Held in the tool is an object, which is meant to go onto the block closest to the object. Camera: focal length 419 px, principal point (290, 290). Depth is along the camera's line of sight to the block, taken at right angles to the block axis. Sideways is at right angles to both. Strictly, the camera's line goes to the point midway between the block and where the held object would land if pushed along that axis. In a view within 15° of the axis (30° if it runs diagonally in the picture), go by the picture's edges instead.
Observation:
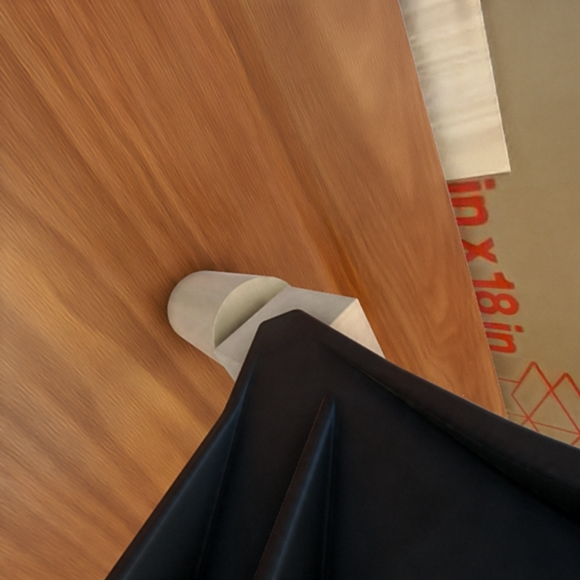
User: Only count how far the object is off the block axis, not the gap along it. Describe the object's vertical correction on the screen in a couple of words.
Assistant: Move it up
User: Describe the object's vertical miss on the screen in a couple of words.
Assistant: Too far down
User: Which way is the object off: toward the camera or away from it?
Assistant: Away from the camera, 3.6 mm.
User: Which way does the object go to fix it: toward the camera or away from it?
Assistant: Toward the camera, 3.6 mm.
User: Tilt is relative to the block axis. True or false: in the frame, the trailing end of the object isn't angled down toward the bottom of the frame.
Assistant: True
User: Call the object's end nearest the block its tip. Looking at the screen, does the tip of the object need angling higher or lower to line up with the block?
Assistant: Higher
